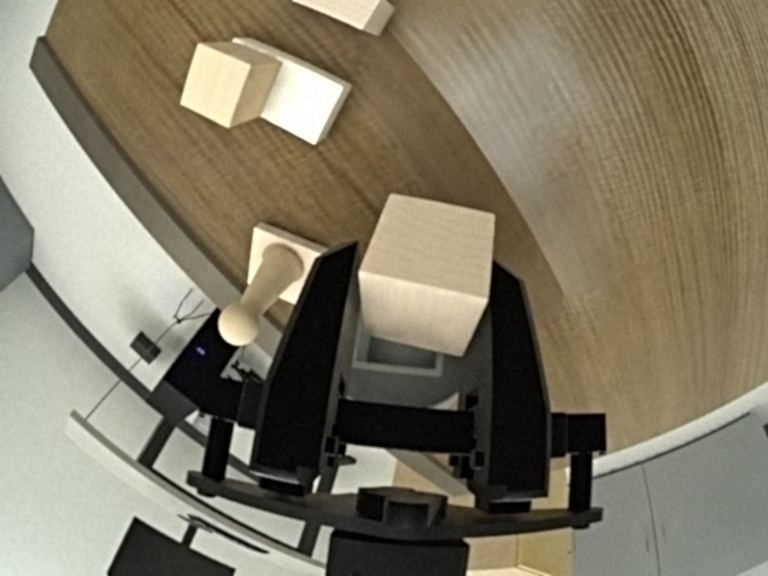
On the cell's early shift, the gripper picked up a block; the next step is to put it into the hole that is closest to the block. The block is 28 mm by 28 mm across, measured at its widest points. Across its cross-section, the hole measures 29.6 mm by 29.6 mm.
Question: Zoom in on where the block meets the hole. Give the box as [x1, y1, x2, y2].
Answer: [280, 210, 530, 460]
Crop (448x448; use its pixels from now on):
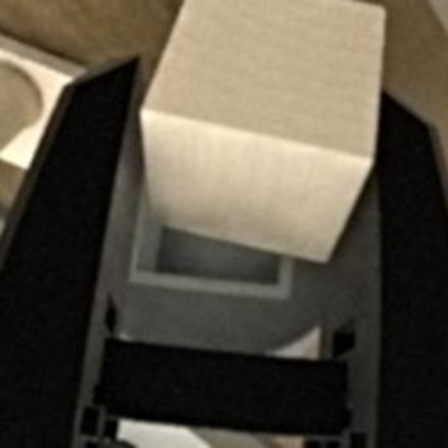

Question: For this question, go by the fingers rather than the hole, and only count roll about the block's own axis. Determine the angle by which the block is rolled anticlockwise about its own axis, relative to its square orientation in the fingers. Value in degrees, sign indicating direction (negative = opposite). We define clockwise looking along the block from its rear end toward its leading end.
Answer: -9

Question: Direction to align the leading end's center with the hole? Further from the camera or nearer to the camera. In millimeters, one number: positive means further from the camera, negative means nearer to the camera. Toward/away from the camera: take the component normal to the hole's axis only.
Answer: 5

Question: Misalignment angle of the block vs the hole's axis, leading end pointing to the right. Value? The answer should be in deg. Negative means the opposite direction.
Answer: -10

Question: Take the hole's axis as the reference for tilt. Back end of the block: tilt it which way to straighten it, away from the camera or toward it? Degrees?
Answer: Toward the camera, 8°

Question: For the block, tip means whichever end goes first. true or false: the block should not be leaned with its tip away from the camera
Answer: false

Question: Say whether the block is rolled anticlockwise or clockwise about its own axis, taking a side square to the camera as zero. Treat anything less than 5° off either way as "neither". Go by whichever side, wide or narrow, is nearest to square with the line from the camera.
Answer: neither

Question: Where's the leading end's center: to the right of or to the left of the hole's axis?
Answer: Right

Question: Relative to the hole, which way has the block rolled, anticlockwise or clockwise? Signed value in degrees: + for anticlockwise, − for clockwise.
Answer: -6

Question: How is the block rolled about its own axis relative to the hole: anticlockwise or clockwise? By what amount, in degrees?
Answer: 6° clockwise
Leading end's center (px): [255, 170]
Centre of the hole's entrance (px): [215, 210]
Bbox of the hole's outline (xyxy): [135, 142, 291, 286]
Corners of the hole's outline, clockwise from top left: [158, 142], [291, 151], [278, 286], [135, 270]
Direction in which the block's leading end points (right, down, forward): [0.00, 0.58, 0.81]
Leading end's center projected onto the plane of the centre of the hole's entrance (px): [262, 224]
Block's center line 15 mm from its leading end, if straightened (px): [250, 129]
